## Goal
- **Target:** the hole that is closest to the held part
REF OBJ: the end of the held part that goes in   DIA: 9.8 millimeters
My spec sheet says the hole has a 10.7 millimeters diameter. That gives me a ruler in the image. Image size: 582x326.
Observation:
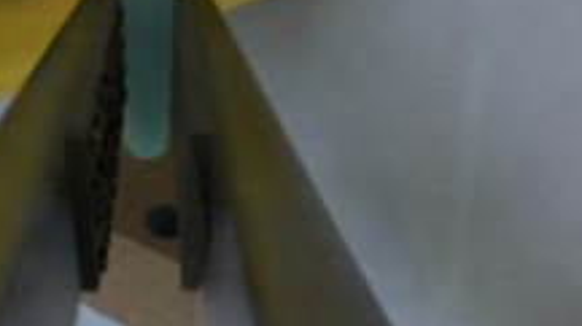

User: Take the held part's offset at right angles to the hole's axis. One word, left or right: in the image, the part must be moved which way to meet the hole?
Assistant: right

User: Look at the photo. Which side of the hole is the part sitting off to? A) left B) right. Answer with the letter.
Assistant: A

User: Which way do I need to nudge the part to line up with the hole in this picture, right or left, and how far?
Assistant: Right, 6 mm

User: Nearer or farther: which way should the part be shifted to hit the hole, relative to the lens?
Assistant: Farther
